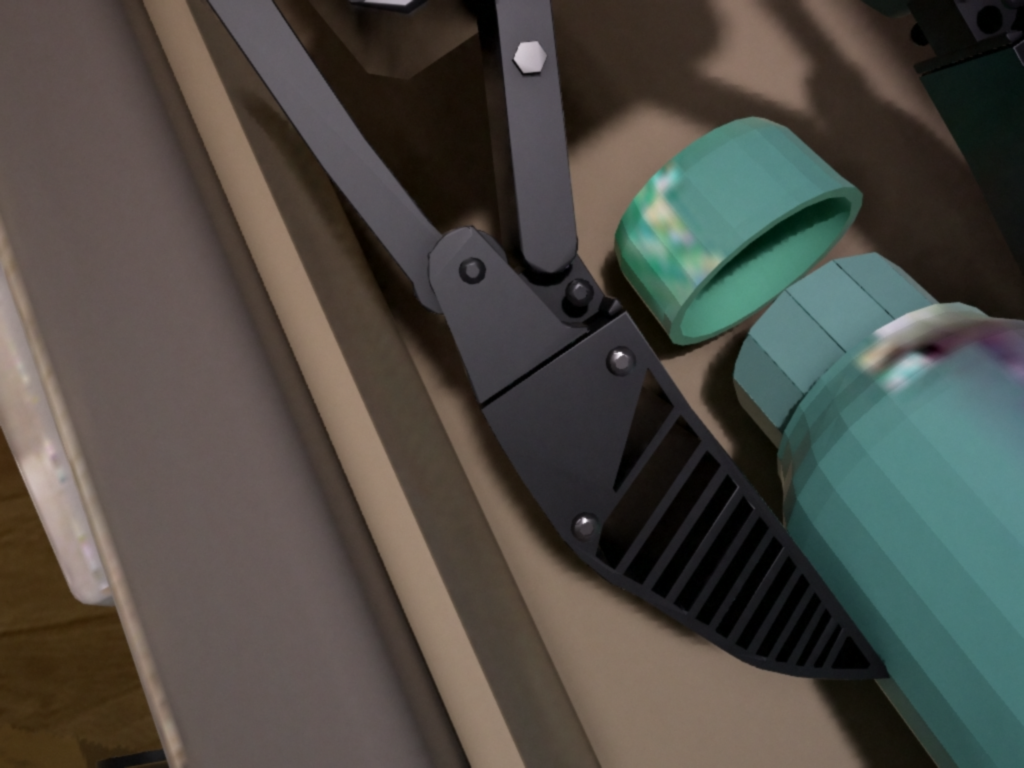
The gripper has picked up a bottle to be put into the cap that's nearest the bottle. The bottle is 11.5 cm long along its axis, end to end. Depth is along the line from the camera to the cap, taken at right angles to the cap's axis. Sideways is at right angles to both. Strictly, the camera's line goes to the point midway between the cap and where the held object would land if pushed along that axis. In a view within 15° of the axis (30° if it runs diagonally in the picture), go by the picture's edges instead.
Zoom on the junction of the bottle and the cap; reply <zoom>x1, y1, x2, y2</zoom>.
<zoom>494, 170, 1024, 700</zoom>
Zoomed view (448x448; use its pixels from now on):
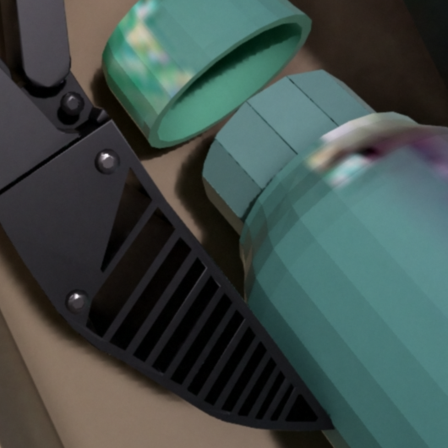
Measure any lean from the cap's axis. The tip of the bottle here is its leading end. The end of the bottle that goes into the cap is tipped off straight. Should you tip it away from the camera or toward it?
toward
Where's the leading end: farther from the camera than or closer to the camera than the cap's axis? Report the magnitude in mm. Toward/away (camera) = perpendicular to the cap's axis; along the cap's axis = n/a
Closer, 0.5 mm
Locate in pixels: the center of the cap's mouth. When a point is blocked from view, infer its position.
(229, 84)
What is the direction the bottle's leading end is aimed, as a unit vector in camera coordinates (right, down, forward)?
[-0.44, -0.65, 0.62]
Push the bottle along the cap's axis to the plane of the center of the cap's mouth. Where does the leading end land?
(228, 84)
